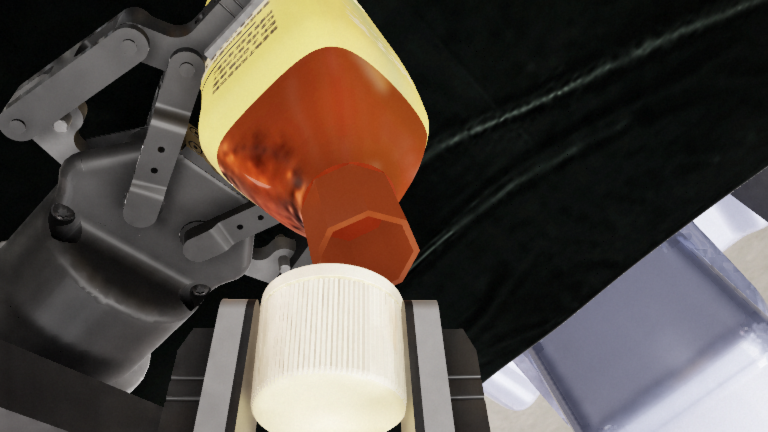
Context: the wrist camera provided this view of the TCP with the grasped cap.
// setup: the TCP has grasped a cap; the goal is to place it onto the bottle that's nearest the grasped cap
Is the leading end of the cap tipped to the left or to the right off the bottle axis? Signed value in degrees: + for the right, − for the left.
+14
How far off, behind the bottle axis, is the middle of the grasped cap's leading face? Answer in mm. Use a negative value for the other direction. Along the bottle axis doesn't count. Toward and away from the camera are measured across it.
+4.2
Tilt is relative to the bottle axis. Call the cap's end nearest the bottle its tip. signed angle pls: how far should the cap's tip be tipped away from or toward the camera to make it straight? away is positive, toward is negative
+9°
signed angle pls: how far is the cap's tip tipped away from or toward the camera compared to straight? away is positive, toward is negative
-9°
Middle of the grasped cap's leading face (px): (333, 305)
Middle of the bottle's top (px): (367, 256)
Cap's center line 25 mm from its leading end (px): (330, 413)
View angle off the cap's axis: 54 degrees
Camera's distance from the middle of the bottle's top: 13.8 cm
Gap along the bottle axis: 7.2 mm
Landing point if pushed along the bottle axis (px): (328, 284)
